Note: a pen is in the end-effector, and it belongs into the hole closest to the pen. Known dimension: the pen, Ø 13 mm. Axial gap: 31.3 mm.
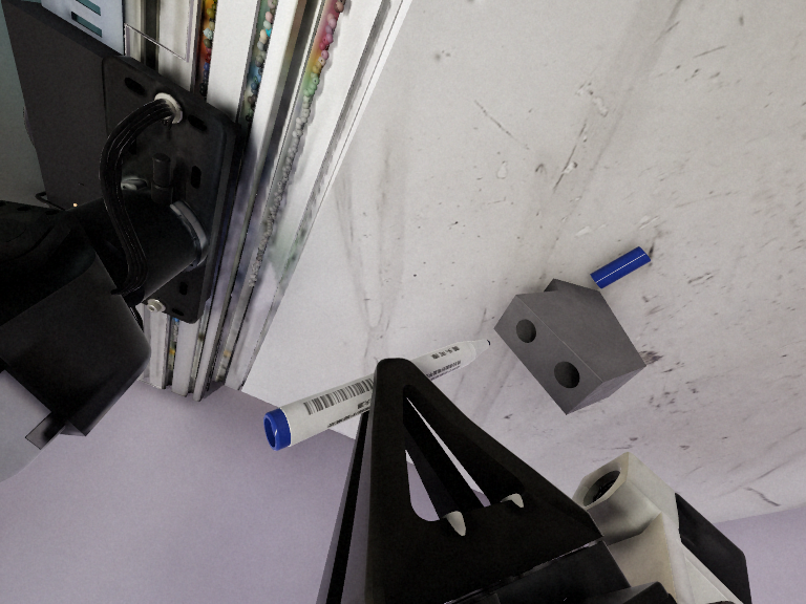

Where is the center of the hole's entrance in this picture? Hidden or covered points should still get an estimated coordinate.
(525, 330)

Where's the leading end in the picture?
(489, 342)

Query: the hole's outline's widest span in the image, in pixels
24 px

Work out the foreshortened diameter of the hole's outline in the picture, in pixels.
19 px

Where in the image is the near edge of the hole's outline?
(535, 329)

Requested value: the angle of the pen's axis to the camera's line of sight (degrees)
35 deg

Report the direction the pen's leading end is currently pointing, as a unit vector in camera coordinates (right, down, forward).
[0.74, -0.14, 0.66]

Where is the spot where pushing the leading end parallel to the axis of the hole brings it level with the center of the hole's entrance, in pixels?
(524, 335)

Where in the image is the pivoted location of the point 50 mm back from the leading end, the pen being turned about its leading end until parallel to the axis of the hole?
(419, 355)

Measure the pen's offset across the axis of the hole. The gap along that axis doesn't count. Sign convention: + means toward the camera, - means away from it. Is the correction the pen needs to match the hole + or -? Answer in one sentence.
The correction is +.

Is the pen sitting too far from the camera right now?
Yes

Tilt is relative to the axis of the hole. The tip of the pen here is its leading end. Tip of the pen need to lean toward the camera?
Yes

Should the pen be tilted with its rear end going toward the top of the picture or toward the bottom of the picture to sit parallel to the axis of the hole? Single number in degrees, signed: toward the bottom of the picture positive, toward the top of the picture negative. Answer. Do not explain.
-7
